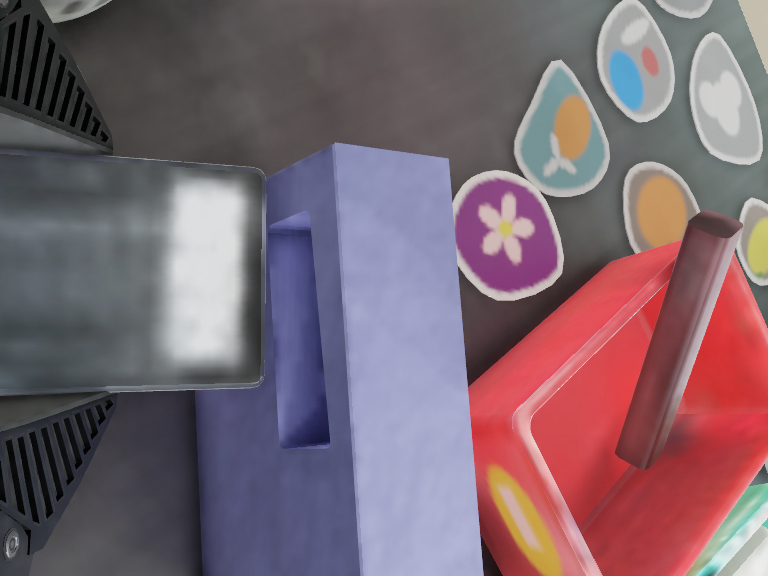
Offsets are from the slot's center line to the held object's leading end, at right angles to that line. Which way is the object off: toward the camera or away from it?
Away from the camera, 3.0 mm.
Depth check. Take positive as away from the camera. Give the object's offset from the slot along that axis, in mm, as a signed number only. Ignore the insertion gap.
+3.0
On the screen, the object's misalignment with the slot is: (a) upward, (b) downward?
(a) upward
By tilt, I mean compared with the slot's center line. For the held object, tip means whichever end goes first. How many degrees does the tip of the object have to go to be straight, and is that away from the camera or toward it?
12°, away from the camera
